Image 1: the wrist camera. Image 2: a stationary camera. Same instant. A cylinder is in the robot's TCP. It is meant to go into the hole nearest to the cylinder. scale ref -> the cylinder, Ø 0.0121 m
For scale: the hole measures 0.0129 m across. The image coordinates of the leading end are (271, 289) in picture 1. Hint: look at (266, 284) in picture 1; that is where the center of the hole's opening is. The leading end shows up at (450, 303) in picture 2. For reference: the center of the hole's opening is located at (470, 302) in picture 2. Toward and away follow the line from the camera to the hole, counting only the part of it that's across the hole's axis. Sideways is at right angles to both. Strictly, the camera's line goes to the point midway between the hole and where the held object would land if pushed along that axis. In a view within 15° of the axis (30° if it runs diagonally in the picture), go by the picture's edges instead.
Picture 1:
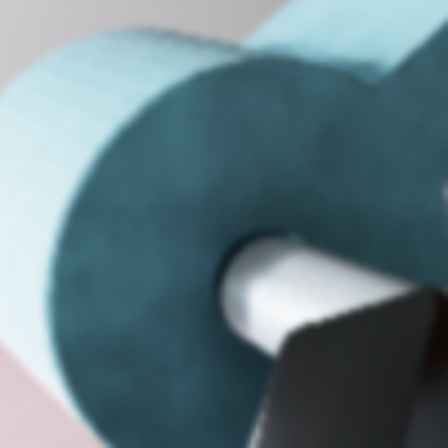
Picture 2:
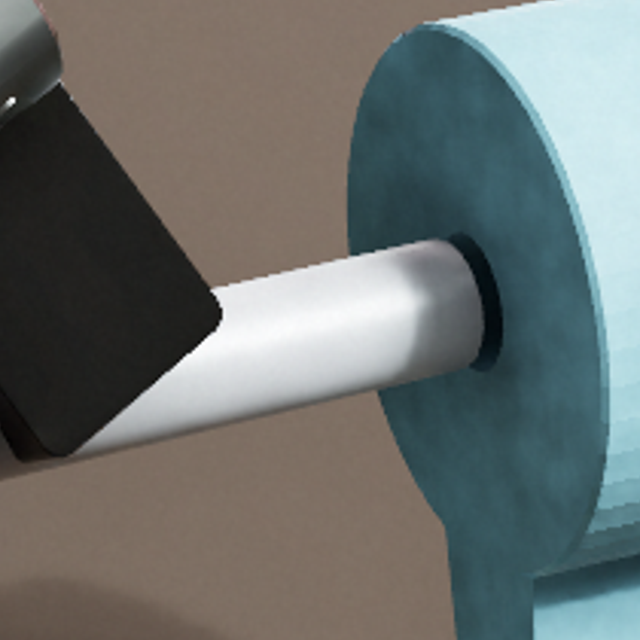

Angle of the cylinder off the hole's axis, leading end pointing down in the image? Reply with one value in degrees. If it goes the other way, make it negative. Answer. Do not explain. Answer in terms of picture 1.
1
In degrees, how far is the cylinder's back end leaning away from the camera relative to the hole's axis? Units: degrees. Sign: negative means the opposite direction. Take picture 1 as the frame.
-4
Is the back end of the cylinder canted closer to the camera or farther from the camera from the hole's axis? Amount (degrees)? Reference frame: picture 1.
4° closer
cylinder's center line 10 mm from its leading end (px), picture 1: (310, 308)
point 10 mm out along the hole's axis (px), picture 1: (309, 307)
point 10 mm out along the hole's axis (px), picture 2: (371, 323)
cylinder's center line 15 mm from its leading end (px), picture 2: (307, 337)
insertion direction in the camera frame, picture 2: [0.86, -0.17, 0.48]
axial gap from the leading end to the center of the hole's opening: 2.1 mm
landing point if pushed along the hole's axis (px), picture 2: (471, 298)
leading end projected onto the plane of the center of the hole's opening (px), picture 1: (262, 285)
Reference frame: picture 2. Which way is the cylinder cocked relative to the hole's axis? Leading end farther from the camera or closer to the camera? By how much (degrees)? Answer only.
4° farther
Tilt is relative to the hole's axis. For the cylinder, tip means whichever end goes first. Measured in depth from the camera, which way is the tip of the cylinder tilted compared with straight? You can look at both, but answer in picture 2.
Away from the camera
